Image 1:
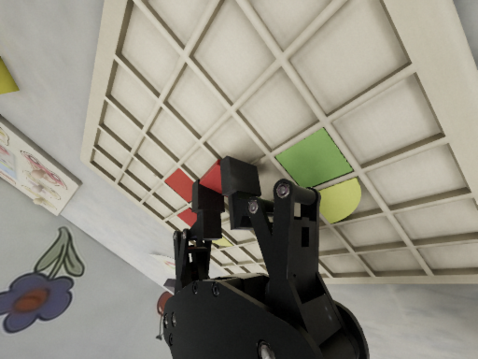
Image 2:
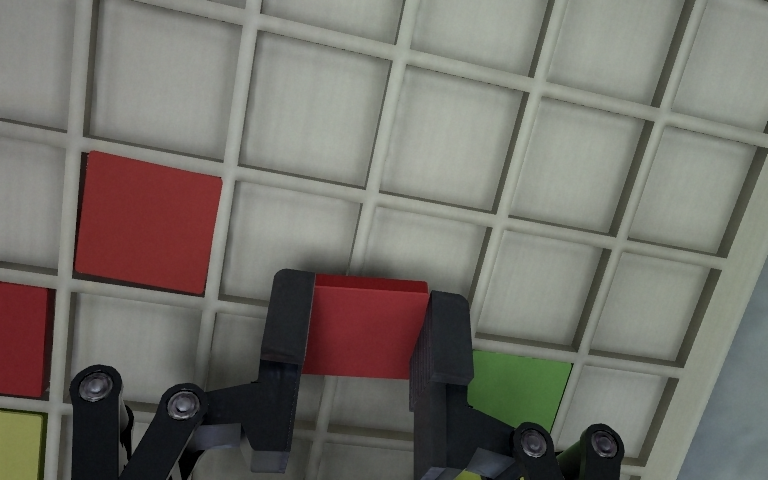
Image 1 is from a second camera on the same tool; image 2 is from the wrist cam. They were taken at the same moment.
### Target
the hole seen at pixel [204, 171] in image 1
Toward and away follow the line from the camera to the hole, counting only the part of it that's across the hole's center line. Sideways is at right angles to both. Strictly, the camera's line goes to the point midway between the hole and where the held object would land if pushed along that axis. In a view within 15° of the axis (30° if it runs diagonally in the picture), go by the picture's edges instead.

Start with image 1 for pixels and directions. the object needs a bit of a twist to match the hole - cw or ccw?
cw
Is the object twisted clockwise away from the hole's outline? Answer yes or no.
No
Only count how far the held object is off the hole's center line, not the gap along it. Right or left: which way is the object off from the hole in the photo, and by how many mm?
Right, 14.1 mm
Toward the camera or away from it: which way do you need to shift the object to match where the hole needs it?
Away
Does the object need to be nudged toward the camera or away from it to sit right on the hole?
Away from it
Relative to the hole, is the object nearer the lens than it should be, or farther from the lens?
Nearer
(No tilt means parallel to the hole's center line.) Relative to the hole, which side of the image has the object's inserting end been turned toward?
Left
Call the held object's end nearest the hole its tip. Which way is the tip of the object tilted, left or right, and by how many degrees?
Left, 20 degrees
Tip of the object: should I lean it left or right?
Right.
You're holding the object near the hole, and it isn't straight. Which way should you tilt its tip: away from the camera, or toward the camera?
away
